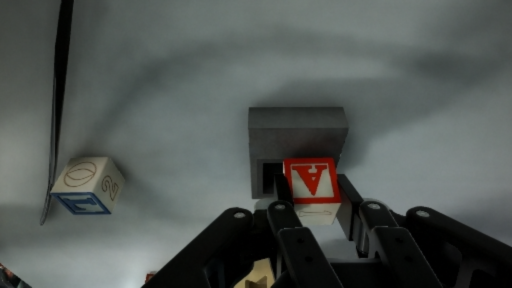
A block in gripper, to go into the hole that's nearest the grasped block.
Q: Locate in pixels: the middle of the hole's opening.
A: (289, 179)
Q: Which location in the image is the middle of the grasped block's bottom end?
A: (306, 171)
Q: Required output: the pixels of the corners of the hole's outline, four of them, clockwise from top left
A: (262, 162), (319, 162), (311, 193), (262, 193)
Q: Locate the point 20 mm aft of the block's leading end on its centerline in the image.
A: (309, 199)
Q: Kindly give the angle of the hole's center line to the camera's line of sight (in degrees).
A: 55
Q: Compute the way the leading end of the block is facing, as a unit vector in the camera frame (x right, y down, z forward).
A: [0.00, -0.79, 0.62]
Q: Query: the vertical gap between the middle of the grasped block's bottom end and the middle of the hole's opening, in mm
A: 1.6
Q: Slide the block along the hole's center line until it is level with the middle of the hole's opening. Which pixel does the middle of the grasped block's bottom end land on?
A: (305, 169)
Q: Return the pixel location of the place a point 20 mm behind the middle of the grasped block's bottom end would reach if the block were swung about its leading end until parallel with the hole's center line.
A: (309, 198)
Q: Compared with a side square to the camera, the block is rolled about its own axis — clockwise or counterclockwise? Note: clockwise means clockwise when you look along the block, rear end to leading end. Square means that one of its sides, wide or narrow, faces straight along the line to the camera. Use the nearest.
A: Clockwise
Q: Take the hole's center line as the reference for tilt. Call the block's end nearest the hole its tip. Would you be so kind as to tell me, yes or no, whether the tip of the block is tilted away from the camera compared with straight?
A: No
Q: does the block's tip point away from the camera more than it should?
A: no
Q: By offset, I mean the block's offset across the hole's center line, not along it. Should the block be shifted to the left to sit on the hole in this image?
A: Yes
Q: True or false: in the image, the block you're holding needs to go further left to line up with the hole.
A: True
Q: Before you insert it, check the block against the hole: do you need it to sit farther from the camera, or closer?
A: Farther
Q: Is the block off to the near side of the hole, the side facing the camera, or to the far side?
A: near
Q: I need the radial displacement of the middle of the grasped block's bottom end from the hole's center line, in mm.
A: 15.2
